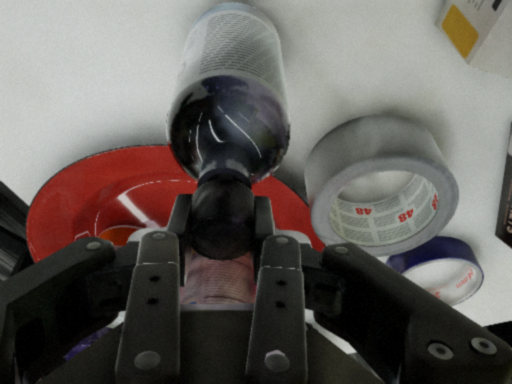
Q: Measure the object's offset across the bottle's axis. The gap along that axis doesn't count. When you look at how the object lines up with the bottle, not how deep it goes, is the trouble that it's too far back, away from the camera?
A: Yes
